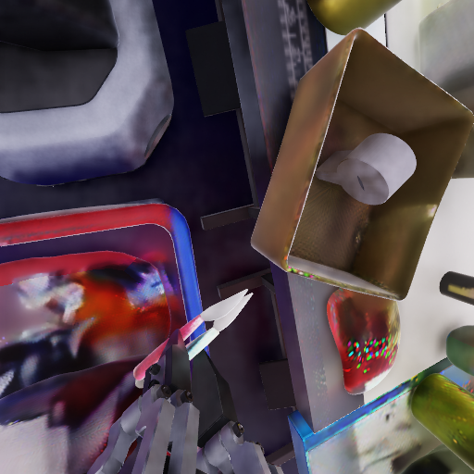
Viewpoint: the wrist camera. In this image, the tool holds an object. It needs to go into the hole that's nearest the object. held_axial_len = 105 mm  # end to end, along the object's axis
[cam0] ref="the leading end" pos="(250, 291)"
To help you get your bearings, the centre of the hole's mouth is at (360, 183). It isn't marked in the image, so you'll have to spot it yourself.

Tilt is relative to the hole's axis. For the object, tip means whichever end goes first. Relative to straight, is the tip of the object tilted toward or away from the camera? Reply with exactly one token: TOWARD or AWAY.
TOWARD

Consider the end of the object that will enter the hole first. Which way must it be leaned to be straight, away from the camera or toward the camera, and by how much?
Away from the camera, 15°

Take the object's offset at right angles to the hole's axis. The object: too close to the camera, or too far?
Too far

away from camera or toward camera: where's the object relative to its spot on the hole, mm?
away from camera, 4.6 mm

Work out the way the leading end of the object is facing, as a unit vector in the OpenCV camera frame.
[0.74, -0.66, -0.13]

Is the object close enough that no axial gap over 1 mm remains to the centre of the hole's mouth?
No

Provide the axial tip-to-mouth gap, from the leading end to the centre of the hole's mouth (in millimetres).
106.5 mm

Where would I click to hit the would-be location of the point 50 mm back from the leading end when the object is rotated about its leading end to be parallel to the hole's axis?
(193, 347)

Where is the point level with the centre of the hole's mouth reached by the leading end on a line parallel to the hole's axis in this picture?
(357, 185)

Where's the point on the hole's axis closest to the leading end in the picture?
(250, 291)

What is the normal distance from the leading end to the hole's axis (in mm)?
4.7 mm
